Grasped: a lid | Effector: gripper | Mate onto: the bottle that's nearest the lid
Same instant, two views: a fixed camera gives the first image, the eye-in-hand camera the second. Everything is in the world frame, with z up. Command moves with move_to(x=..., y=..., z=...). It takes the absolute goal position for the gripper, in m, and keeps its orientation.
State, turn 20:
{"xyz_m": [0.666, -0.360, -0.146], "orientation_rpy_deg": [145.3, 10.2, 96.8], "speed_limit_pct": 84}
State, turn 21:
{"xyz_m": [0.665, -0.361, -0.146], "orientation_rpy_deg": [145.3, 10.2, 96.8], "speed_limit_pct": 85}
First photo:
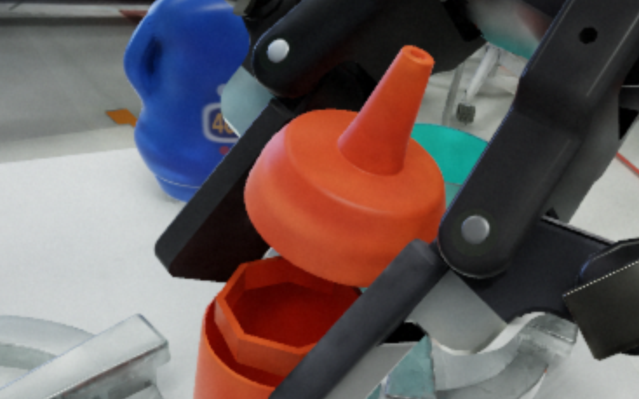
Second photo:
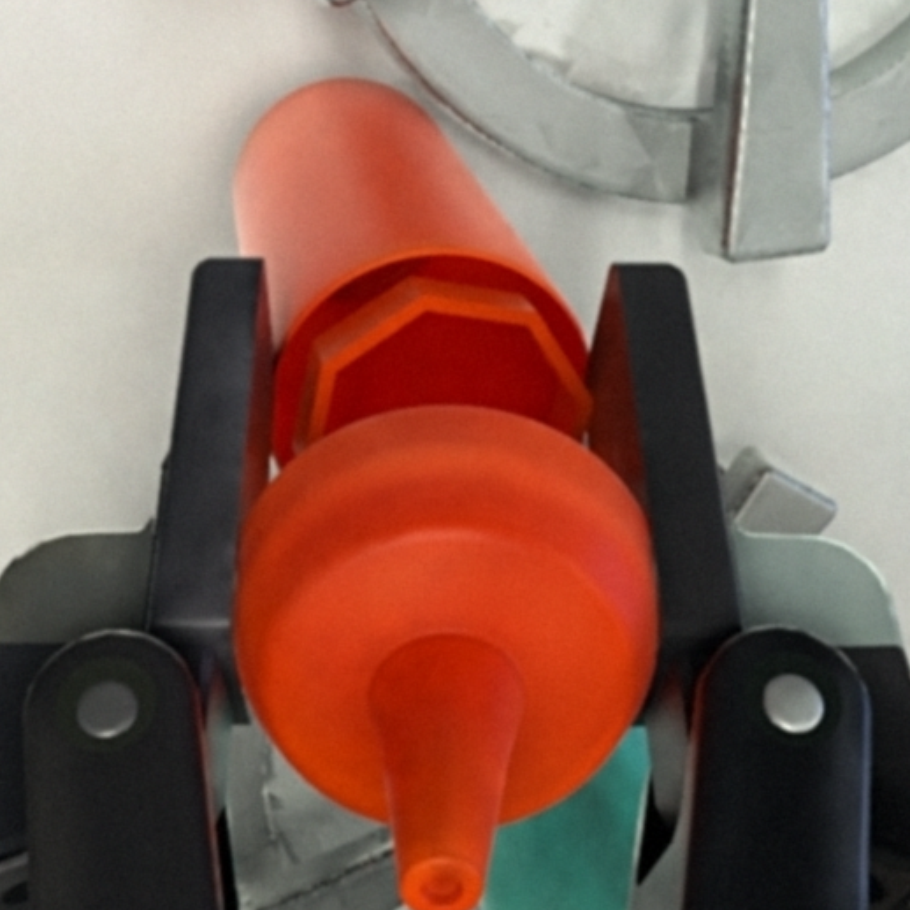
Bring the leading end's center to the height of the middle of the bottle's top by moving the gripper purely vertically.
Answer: move_to(x=0.665, y=-0.361, z=-0.168)
